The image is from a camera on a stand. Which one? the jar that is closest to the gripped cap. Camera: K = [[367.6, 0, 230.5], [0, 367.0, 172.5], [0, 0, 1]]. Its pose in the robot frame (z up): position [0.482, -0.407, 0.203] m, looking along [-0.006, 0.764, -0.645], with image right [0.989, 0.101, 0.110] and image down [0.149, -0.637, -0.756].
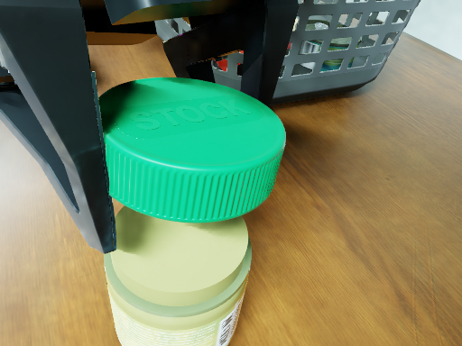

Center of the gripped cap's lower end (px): (187, 161)
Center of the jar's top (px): (180, 231)
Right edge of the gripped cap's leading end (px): (273, 170)
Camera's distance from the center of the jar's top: 16.3 cm
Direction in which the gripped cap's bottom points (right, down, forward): [-0.17, 0.81, 0.56]
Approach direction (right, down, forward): [-0.11, 0.76, 0.65]
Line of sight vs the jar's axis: 40°
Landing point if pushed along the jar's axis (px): (184, 227)
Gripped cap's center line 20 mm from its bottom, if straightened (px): (189, 115)
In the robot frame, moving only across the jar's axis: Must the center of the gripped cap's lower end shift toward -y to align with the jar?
Yes
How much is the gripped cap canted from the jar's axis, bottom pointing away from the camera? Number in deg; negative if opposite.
-5
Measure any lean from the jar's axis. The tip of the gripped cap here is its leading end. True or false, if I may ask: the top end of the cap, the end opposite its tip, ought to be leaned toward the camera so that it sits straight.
True
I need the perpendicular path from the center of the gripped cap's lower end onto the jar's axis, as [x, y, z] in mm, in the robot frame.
[-1.2, -2.6, 0.0]
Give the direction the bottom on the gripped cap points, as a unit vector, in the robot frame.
[-0.05, -0.10, -0.99]
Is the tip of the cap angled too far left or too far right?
Too far left
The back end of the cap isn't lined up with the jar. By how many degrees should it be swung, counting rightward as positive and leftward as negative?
-4°
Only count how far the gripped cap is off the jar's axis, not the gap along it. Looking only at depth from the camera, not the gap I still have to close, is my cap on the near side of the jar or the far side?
It's on the far side.
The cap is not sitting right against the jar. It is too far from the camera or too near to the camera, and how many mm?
Too far from the camera, by 2.3 mm.
